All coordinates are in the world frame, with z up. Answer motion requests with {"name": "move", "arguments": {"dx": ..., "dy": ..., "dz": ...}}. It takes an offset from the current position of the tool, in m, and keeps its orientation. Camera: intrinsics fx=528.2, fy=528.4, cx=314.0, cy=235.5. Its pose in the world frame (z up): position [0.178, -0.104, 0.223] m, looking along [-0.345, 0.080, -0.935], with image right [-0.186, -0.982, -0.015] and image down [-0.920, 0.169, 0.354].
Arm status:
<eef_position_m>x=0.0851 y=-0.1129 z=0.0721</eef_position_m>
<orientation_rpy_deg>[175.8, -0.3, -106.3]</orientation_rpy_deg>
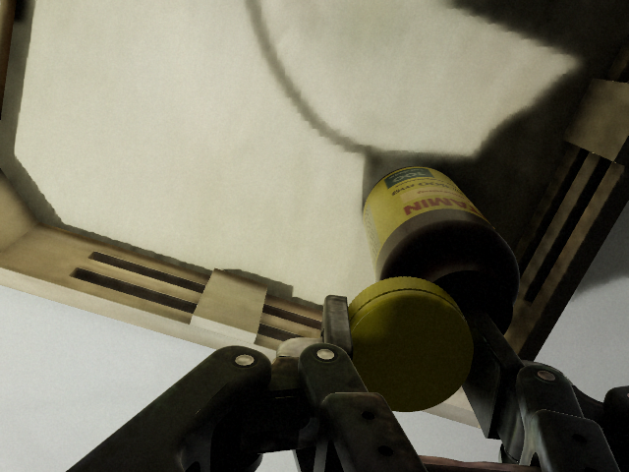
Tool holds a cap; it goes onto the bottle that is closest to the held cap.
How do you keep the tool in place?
{"name": "move", "arguments": {"dx": 0.0000, "dy": 0.0000, "dz": 0.0000}}

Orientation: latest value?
[175.8, -0.3, -106.3]
